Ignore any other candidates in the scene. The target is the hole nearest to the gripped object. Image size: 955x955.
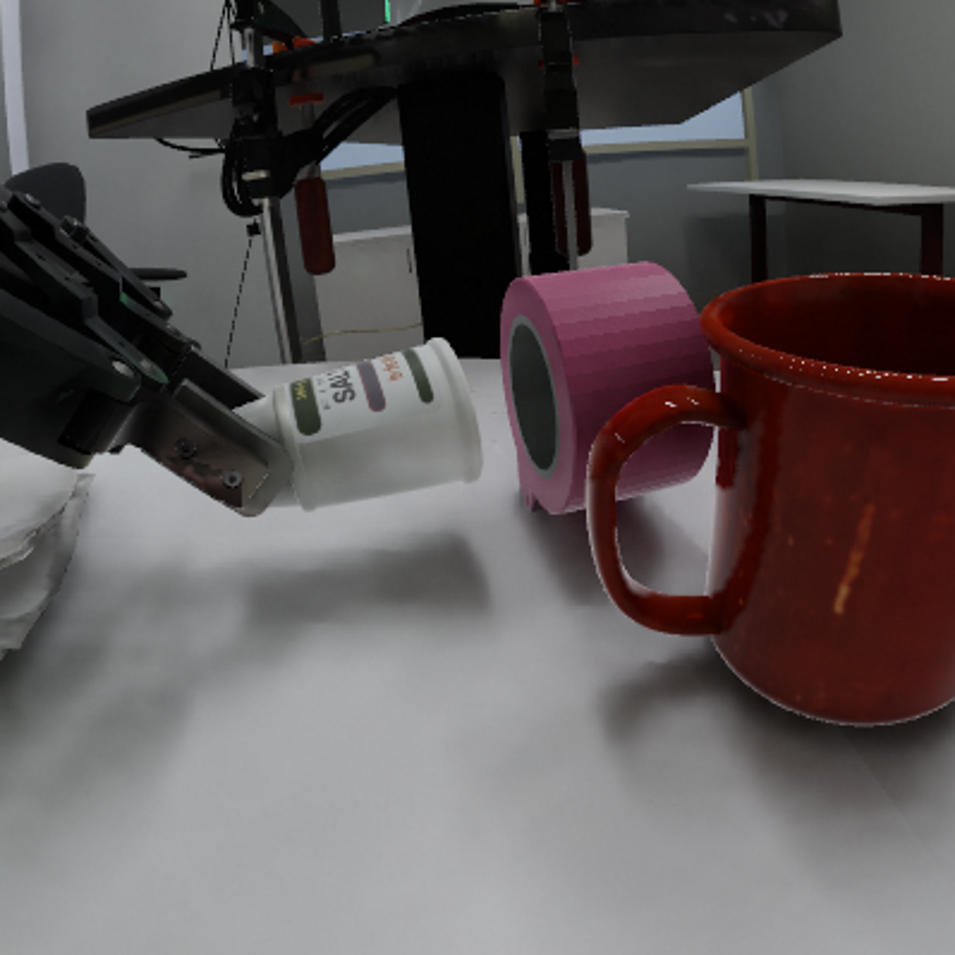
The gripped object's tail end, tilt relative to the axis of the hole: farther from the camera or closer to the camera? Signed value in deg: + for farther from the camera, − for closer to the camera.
-2
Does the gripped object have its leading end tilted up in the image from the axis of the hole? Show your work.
Leading end at (459, 409)
50 mm back along its center line: (295, 451)
If it were straight, that would be at (292, 433)
The difference has a component of 17.6 px down in the image
At about 3.42 px/mm, that's 17.6 / 3.42 = 5.1 mm
Its tail end leans asin(5.1 / 50) = 6° that way, so its leading end points up in the image
Answer: yes
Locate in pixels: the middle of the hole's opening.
(531, 397)
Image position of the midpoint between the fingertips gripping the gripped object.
(273, 460)
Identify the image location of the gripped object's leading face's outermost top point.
(440, 337)
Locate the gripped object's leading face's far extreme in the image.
(446, 411)
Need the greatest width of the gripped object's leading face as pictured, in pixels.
149
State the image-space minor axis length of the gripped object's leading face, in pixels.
29
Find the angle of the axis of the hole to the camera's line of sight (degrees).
75
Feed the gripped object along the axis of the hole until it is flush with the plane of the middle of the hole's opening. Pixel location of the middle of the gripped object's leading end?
(531, 397)
